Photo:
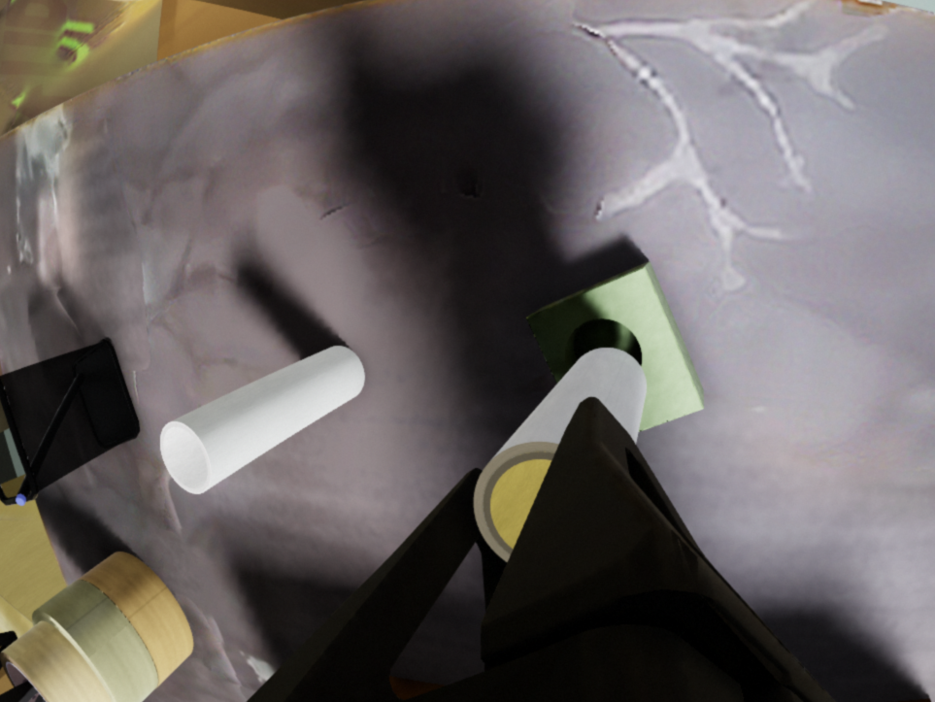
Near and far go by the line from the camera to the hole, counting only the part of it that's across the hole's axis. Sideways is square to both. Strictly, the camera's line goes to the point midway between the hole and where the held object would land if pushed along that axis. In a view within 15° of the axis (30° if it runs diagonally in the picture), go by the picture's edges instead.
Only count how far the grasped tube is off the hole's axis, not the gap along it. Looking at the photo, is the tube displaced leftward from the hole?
No
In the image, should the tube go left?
Yes
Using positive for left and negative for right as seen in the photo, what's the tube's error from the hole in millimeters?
-7 mm
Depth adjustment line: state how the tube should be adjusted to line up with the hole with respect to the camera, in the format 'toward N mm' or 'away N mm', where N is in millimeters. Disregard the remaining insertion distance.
toward 6 mm
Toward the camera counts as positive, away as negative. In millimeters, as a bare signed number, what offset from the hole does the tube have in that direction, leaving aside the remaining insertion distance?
-6
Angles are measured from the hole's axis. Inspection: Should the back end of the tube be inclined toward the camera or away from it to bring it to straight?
The back end should be inclined 4° away from the camera.
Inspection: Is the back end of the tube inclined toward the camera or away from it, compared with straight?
The back end is inclined 4° toward the camera.
